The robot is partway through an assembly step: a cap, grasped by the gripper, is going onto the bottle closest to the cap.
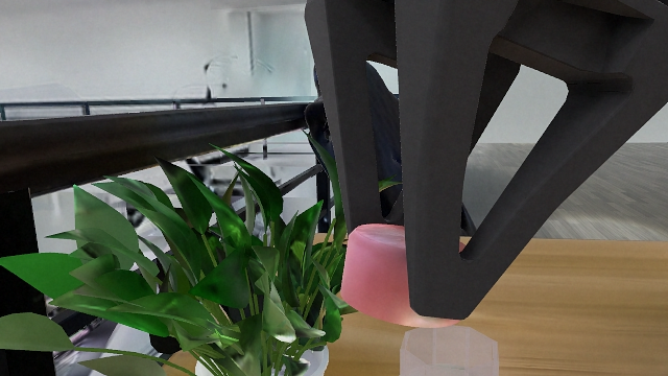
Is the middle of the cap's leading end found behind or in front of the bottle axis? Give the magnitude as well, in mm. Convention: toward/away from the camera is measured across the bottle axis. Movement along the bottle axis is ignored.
In front, 4.9 mm
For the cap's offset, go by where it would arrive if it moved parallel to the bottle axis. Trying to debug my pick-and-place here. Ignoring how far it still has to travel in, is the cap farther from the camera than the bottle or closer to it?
Closer
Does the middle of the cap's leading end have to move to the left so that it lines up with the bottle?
No
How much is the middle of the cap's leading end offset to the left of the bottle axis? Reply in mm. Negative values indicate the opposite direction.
+12.8
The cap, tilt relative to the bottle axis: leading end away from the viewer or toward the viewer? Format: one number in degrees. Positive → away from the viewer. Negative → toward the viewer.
-5
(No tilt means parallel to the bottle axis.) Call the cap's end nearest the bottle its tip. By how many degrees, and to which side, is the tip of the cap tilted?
9° to the left
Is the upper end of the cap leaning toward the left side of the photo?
No
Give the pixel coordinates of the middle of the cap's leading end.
(400, 301)
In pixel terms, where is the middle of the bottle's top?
(448, 345)
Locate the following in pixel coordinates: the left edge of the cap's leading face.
(340, 288)
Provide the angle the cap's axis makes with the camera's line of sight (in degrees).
71°
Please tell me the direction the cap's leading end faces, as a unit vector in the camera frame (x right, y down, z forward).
[-0.15, 0.98, 0.13]
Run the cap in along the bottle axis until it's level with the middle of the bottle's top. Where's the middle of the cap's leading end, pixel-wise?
(400, 350)
